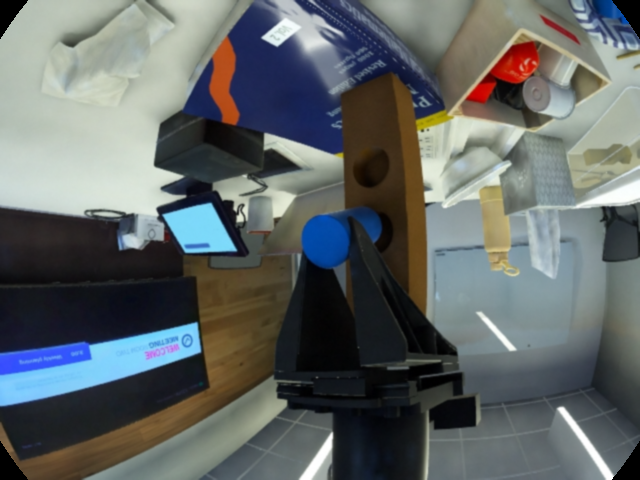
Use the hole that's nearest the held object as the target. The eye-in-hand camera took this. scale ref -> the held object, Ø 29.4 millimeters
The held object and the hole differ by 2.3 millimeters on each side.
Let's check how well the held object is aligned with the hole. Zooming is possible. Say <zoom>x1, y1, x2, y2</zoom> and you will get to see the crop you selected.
<zoom>240, 140, 420, 320</zoom>
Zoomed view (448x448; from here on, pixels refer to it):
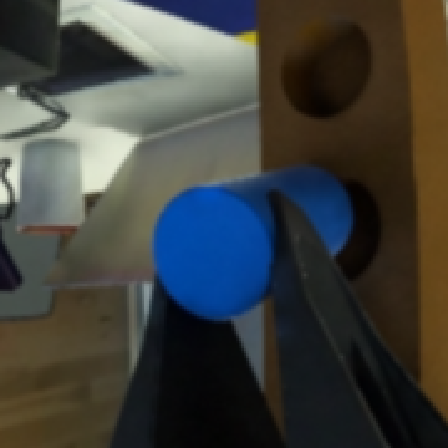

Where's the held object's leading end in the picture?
(305, 214)

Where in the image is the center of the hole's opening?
(331, 229)

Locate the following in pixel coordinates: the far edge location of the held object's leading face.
(260, 212)

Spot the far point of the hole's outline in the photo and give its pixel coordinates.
(286, 224)

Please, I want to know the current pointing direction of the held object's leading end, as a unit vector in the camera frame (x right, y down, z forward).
[0.49, -0.19, 0.85]

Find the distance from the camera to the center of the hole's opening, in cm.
19.7 cm

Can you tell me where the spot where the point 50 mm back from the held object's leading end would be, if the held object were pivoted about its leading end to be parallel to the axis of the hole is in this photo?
(184, 199)

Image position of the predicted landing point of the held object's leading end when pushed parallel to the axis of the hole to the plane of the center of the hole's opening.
(322, 217)

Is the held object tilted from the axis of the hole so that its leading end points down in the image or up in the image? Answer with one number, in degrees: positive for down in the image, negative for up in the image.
-11

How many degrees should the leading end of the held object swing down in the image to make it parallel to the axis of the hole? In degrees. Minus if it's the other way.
11

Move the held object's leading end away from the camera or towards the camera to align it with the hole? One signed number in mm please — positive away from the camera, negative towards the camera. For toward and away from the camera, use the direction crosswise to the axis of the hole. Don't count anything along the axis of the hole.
-3.9

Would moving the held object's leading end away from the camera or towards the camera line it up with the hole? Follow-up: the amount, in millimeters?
Towards, 3.9 mm

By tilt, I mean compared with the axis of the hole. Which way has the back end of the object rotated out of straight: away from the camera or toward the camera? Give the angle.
Toward the camera, 16°

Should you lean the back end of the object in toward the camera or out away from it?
away

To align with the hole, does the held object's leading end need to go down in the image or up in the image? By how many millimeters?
Down, 3.5 mm
